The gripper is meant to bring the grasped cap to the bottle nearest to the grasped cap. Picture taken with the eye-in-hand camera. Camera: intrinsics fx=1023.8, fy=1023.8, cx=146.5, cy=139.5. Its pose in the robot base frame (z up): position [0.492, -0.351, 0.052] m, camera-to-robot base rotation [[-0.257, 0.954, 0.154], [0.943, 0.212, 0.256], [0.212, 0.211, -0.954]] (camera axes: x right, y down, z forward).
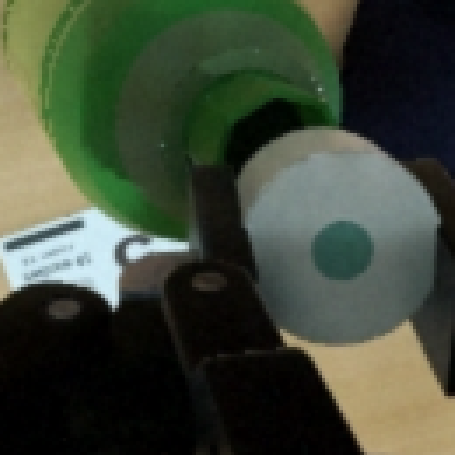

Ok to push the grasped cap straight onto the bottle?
No. Tilt the grasped cap's rear end 11° right and 2° down in the image, pivoting on its leading end. Move the grasped cap 4 mm left and 8 mm up in the image. Then push it straight on.
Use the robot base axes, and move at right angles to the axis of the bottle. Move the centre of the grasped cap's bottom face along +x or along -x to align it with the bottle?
-x
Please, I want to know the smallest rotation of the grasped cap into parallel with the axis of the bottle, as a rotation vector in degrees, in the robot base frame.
[-11, -1, 0]
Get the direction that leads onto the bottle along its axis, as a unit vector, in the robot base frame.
[0.00, 0.00, -1.00]
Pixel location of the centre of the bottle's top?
(281, 159)
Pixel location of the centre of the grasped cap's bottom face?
(317, 215)
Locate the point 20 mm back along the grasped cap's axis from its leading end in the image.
(341, 249)
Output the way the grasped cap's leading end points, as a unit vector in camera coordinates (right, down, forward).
[-0.02, -0.18, 0.98]
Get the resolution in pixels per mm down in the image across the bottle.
5.7
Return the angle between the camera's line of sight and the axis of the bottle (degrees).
24°
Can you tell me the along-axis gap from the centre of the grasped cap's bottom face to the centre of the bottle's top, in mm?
7 mm
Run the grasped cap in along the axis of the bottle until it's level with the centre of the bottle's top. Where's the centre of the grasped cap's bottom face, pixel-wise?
(301, 203)
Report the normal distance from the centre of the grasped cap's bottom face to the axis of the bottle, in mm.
9 mm
